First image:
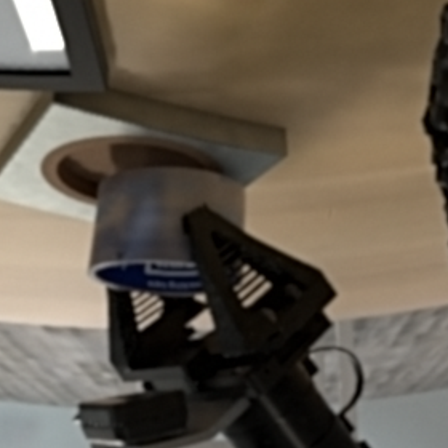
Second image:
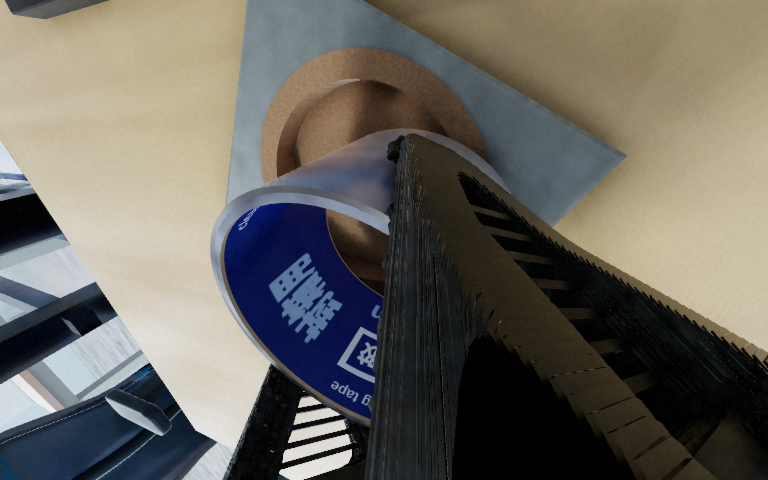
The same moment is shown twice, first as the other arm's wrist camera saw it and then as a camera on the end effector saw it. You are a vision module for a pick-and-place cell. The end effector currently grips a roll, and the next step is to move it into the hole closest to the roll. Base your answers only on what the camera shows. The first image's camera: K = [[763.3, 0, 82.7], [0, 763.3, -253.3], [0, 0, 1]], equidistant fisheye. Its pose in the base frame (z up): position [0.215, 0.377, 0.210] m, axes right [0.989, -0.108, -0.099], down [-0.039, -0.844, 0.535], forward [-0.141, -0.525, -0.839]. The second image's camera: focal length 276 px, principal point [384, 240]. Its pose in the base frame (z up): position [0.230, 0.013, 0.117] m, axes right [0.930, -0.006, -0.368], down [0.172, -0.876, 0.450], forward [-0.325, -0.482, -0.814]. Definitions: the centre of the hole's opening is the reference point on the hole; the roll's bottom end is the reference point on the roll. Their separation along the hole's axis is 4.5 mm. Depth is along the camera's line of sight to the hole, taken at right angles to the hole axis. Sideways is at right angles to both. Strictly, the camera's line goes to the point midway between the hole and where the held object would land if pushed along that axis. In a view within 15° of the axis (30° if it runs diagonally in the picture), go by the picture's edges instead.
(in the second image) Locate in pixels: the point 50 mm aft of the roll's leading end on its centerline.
[343, 331]
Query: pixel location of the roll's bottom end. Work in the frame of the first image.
[172, 193]
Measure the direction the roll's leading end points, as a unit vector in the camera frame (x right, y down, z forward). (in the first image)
[0.13, -0.59, 0.79]
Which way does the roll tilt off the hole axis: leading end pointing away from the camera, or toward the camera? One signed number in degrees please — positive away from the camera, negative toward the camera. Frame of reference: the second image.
-5
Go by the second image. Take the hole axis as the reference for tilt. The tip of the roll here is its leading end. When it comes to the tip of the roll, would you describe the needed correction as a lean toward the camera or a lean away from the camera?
Away
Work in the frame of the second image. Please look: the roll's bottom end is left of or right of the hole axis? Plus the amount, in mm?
Right, 25.8 mm
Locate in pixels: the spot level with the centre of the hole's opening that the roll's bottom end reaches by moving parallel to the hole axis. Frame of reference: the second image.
[410, 233]
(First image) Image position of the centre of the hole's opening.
[132, 177]
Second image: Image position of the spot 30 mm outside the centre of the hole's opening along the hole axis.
[320, 225]
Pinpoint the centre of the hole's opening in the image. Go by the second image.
[360, 196]
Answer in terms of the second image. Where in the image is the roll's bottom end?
[407, 238]
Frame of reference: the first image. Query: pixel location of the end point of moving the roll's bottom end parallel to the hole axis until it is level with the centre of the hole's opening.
[172, 187]
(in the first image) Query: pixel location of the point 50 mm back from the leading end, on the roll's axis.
[165, 275]
